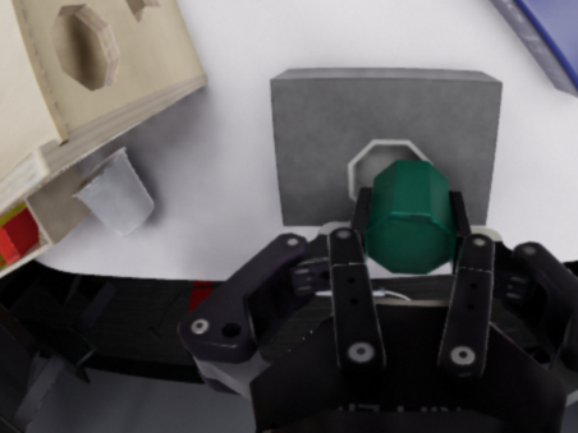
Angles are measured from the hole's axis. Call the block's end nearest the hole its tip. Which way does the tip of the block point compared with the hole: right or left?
Right
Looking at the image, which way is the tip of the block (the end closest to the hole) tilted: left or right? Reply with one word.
right
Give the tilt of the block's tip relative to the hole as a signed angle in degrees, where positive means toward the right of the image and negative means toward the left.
+7°
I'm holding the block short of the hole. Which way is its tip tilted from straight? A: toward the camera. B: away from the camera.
A
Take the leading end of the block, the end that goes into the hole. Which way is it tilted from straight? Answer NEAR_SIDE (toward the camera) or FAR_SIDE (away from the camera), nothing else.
NEAR_SIDE
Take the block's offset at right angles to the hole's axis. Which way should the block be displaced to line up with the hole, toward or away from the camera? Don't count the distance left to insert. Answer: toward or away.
toward
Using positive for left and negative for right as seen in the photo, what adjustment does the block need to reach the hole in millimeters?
+9.6 mm
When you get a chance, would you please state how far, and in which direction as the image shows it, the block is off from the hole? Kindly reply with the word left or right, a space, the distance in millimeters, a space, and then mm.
right 9.6 mm
